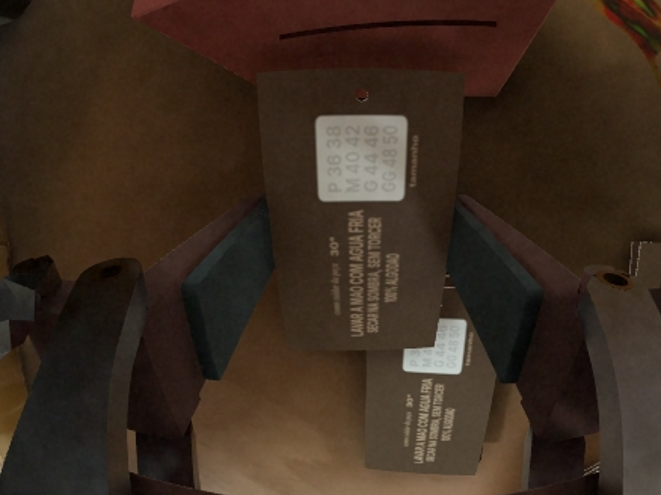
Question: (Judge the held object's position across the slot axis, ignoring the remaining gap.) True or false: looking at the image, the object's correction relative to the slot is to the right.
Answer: True
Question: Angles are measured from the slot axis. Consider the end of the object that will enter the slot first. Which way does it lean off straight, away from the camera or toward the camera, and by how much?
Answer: Toward the camera, 21°
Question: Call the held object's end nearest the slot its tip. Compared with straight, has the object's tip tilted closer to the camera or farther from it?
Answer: Closer to the camera.
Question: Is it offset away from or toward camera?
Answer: Away
